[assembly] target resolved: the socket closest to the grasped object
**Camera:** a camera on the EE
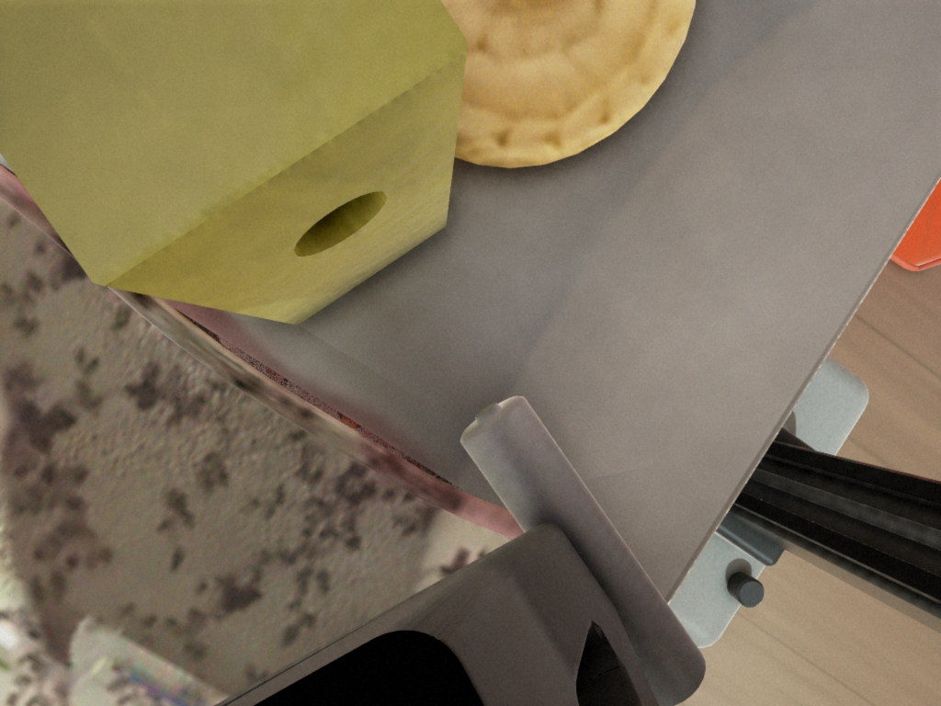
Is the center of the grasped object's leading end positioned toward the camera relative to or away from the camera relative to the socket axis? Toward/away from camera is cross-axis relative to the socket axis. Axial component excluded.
Toward
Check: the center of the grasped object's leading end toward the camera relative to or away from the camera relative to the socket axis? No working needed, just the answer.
Toward
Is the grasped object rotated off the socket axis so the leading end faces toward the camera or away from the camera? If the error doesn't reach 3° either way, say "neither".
neither
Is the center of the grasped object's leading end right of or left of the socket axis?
Right
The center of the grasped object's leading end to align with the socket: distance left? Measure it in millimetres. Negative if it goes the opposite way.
+2
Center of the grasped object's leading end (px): (485, 410)
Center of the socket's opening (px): (341, 225)
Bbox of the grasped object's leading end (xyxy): [453, 387, 518, 433]
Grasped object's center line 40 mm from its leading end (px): (654, 650)
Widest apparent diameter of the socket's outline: 110 px
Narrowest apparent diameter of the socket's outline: 31 px
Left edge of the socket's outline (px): (295, 255)
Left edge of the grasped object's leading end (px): (453, 432)
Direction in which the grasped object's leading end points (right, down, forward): [-0.57, -0.82, -0.07]
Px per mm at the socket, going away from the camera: 2.0
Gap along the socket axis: 32 mm
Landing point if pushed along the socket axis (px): (344, 204)
